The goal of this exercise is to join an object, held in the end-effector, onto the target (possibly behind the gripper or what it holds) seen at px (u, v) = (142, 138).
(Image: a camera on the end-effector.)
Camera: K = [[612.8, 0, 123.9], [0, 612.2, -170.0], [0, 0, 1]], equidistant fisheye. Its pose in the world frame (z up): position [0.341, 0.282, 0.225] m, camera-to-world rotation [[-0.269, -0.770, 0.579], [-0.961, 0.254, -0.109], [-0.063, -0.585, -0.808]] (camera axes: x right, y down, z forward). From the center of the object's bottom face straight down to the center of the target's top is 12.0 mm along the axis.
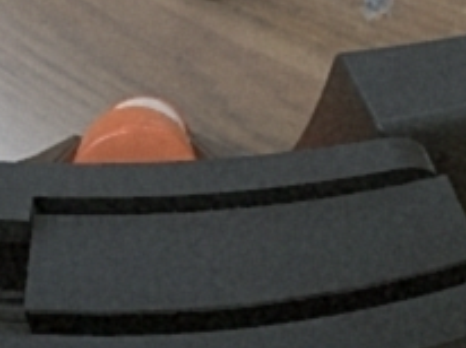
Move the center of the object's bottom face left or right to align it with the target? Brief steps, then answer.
Leading end at (135, 159), target at (142, 138)
Gap along the axis ≈ 12.0 mm
Pushed straight on, it lands at (137, 163)
Its miss has a component of 5.5 px left
Scale that way ≈ 3.87 px/mm
Offset = 5.5 / 3.87 = 1.4 mm
Answer: right
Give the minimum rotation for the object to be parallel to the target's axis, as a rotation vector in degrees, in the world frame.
[3, 19, 0]
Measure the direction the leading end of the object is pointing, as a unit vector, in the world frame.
[0.33, -0.05, -0.94]
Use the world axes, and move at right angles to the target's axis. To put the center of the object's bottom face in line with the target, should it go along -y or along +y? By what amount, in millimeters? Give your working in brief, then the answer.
Move right ≈ 1.4 mm, along [-0.27, -0.96, 0.00]
Move down in the image ≈ -6.7 mm, along [-0.96, 0.27, 0.00]
y: 1.4 × -0.96 + -6.7 × 0.27 = -3.2 mm
Answer: -y, 3.2 mm
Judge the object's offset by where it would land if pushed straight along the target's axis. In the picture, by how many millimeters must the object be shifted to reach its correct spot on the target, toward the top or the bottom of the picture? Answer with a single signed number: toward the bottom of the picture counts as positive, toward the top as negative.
-6.7 mm
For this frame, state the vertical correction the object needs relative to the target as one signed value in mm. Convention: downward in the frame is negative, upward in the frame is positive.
+6.7 mm
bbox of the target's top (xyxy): [99, 97, 186, 180]
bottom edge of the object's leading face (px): (135, 211)
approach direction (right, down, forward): [0.06, 0.59, 0.81]
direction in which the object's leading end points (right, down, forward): [0.02, 0.29, 0.96]
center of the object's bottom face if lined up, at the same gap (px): (140, 132)
